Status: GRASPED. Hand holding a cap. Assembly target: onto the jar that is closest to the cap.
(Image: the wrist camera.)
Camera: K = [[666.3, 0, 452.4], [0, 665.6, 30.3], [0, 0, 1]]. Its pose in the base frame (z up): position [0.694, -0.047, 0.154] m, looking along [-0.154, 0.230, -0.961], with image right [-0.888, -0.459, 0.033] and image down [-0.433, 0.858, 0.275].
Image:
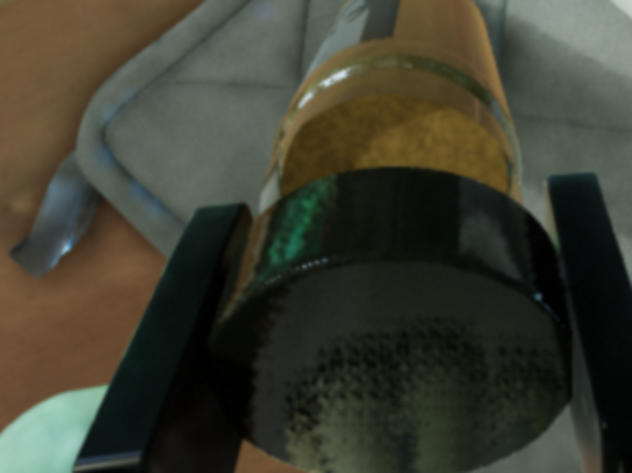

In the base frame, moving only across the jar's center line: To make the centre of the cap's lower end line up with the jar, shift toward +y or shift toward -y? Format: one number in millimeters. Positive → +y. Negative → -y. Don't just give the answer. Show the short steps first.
Move to the right ≈ -1.7 mm, along [-0.93, -0.37, 0.00]
Move away from the viewer ≈ -3.1 mm, along [-0.37, 0.93, 0.00]
y: -1.7 × -0.37 + -3.1 × 0.93 = -2.3 mm
So: -2.3

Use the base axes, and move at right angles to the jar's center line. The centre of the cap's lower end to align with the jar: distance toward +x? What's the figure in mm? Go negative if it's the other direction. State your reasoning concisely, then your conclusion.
Move to the right ≈ -1.7 mm, along [-0.93, -0.37, 0.00]
Move away from the viewer ≈ -3.1 mm, along [-0.37, 0.93, 0.00]
x: -1.7 × -0.93 + -3.1 × -0.37 = 2.7 mm
So: 2.7

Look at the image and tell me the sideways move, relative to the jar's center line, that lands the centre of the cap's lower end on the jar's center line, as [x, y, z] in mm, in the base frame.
[2.7, -2.2, 0.0]

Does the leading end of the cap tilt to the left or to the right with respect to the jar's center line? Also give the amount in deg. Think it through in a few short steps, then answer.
Leading end at (398, 289)
10 mm back along its center line: (395, 358)
If it were straight, that would be at (394, 343)
The difference has a component of 2.3 px to the right
At about 8.28 px/mm, that's 2.3 / 8.28 = 0.3 mm
Its tail end leans asin(0.3 / 10) = 2° that way, so its leading end points to the left
So: 2 degrees left

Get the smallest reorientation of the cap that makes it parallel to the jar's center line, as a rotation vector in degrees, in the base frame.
[12, 7, 0]

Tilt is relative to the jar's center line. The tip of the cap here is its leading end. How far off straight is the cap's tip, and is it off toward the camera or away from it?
14°, toward the camera

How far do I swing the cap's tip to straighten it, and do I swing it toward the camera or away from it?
14°, away from the camera

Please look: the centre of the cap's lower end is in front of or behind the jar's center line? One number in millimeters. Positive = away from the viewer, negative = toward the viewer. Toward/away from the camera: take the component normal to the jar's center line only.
3.1

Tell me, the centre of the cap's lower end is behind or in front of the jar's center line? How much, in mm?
3.1 mm behind

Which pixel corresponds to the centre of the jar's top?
(395, 187)

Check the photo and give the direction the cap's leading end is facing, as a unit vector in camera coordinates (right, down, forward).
[-0.04, -0.50, 0.87]

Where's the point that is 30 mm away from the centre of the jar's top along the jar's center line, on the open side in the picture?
(382, 311)

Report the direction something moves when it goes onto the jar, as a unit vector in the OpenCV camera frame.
[-0.03, -0.28, 0.96]

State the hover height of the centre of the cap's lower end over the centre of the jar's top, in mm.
21.8

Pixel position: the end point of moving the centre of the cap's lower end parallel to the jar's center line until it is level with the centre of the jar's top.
(404, 204)
